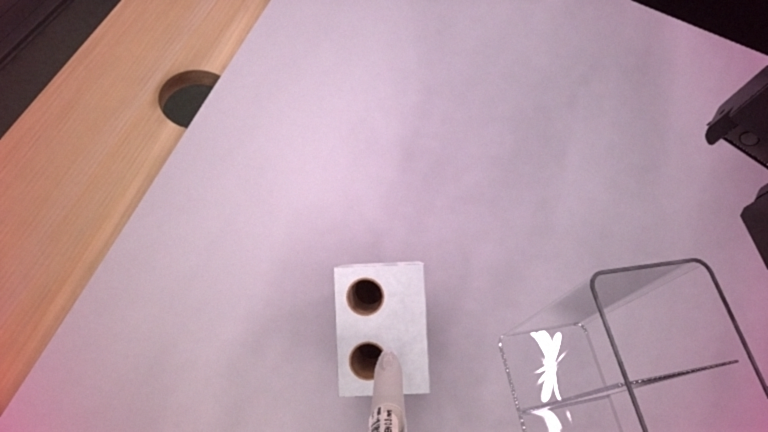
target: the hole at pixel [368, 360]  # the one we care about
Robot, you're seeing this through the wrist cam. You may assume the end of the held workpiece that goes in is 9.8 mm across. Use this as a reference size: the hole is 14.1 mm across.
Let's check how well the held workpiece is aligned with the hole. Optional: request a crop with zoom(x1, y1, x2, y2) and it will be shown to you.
zoom(320, 290, 450, 420)
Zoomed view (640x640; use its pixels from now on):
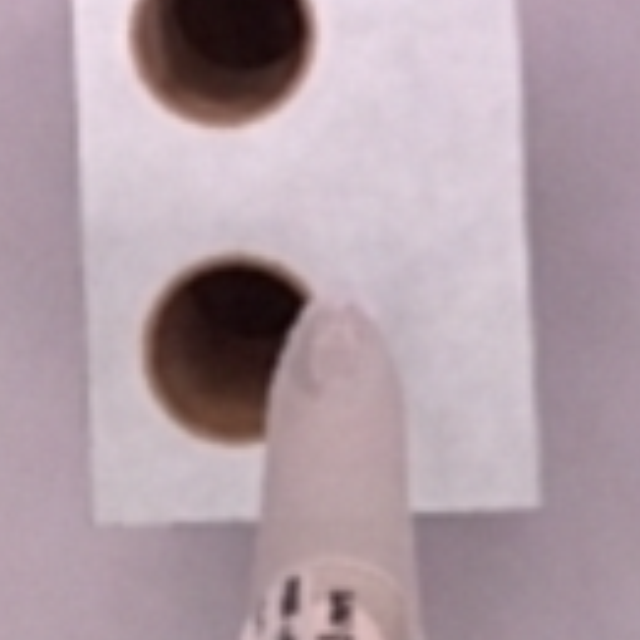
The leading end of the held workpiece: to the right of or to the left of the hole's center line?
Right
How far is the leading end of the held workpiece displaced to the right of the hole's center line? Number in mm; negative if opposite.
+8.5
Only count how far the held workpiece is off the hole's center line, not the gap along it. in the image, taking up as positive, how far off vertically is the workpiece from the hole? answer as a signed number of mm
+5.5 mm
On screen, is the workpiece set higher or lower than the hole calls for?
higher
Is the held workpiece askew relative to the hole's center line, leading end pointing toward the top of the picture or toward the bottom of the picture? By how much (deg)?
Up, 10°
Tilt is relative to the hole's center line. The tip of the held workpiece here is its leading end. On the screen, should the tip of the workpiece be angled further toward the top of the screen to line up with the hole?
No
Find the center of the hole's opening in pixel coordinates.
(236, 349)
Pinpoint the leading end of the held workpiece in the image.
(338, 298)
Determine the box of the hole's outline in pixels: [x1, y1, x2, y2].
[150, 262, 322, 436]
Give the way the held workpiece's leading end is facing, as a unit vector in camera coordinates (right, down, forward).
[0.01, -0.11, 0.99]
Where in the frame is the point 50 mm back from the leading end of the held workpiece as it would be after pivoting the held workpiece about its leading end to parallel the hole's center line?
(329, 452)
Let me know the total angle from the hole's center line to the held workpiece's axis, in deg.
10°
